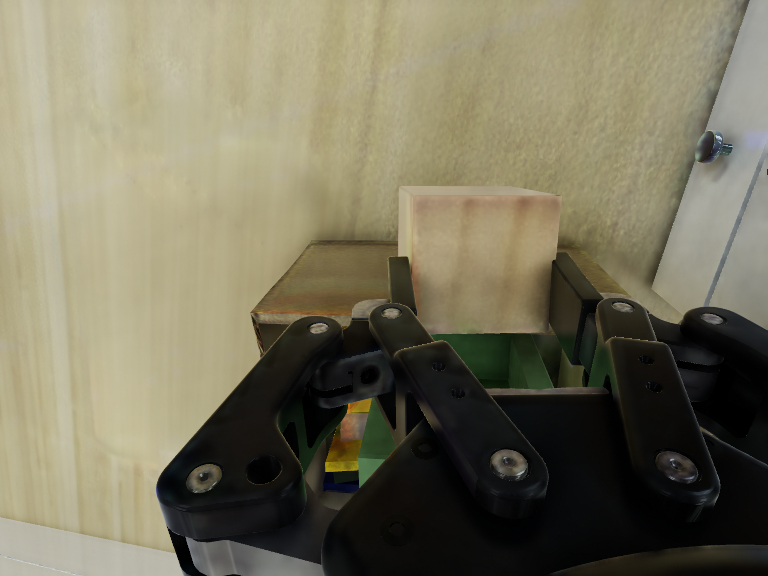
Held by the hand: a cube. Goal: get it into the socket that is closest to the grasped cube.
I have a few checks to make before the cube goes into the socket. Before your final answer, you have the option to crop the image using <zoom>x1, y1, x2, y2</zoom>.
<zoom>310, 190, 670, 550</zoom>
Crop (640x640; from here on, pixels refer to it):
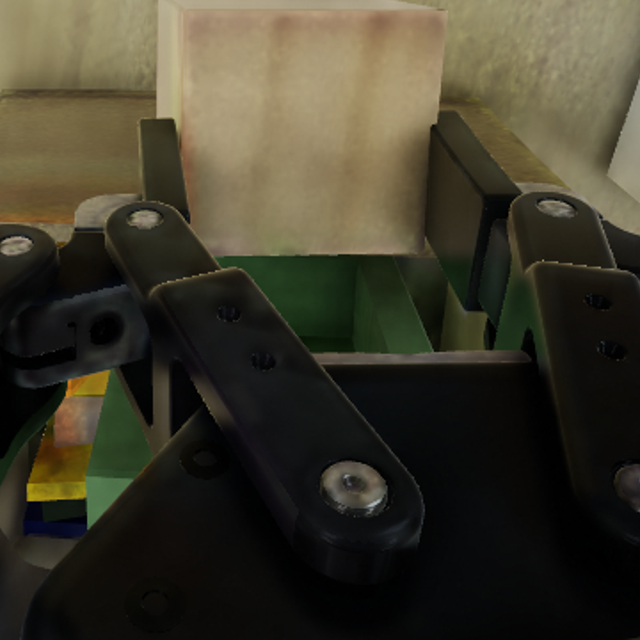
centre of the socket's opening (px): x=270, y=303
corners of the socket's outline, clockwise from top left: x=175, y=254, x=358, y=259, x=393, y=367, x=161, y=357
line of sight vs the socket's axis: 62 degrees
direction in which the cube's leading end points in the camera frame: [0.00, 0.97, 0.26]
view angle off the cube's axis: 73 degrees
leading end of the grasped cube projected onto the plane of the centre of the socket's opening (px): x=268, y=327
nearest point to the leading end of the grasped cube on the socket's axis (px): x=275, y=196
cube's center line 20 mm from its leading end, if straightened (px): x=277, y=127
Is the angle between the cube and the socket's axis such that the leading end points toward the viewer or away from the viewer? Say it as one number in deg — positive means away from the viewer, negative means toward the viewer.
-5
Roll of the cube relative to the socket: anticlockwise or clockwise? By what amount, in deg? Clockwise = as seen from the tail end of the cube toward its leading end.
9 degrees anticlockwise
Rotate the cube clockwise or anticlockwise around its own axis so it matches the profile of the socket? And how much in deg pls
9 degrees clockwise
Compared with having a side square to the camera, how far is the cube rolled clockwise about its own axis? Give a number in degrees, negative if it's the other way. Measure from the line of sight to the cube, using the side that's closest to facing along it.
-13
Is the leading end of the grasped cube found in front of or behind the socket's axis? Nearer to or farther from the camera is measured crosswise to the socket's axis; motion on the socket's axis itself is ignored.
in front
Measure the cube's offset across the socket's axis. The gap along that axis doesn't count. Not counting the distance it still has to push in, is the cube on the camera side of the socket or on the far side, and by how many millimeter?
On the camera side, 11.7 mm.
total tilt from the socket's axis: 5 degrees
